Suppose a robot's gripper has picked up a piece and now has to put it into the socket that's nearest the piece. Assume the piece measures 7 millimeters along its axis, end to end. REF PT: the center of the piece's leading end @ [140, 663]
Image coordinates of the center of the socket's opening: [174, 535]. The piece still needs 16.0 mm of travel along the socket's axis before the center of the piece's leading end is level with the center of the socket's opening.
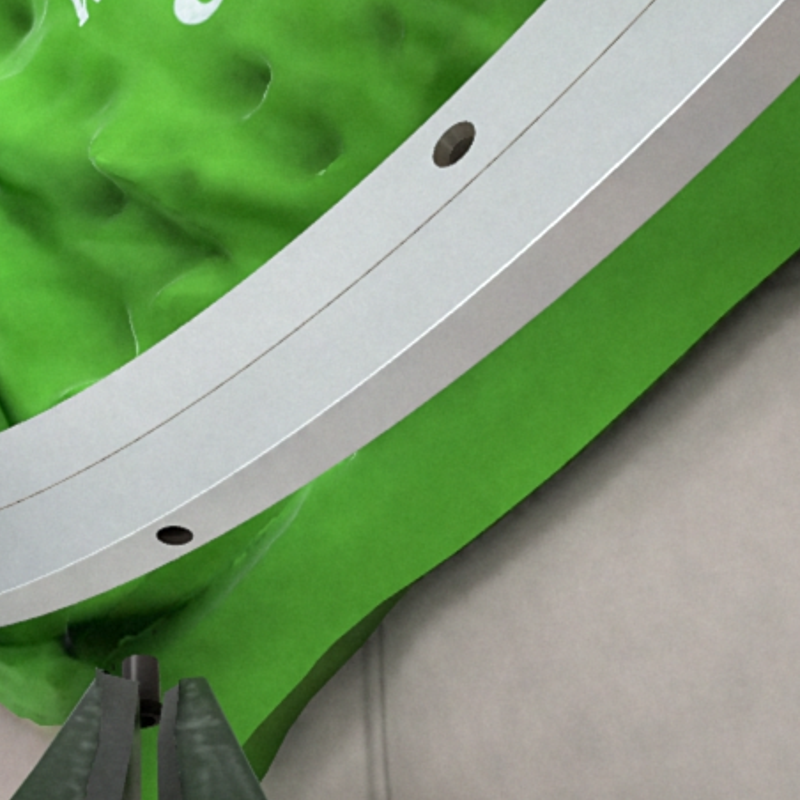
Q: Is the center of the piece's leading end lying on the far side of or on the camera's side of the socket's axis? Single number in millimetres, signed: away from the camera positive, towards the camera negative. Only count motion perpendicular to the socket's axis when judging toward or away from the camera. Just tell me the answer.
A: 1.7

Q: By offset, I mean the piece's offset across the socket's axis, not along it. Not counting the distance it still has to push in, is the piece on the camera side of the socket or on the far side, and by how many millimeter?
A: On the far side, 1.7 mm.

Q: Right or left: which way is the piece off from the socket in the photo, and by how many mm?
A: Left, 3.3 mm

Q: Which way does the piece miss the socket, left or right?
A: left

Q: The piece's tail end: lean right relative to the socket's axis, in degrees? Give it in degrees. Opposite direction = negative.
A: 5
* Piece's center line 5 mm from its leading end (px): [142, 704]
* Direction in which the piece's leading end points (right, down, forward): [-0.04, -0.81, 0.59]
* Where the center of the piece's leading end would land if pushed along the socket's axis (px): [146, 541]
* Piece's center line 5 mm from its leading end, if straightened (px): [138, 704]
